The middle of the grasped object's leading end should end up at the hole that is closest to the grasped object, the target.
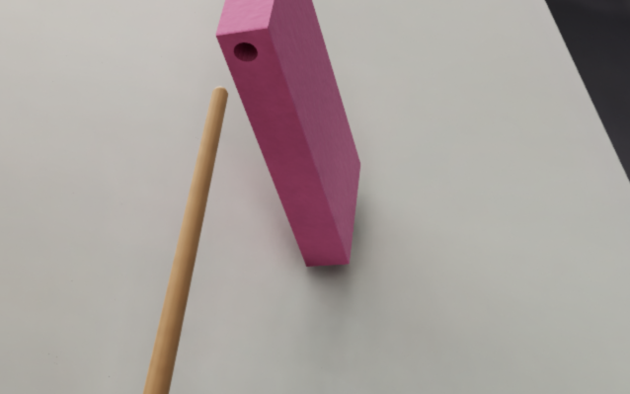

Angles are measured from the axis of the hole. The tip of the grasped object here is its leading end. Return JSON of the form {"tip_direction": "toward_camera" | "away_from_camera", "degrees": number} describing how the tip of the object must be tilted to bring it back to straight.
{"tip_direction": "away_from_camera", "degrees": 12}
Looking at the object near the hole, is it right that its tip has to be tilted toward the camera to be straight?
No
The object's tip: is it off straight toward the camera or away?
Toward, by 12°.
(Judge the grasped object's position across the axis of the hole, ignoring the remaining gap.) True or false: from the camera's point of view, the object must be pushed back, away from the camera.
True
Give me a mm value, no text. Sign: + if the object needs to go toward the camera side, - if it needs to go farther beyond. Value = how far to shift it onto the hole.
-2
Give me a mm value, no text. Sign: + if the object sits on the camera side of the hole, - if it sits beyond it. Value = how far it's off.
2
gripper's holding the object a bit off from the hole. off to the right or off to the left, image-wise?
to the left
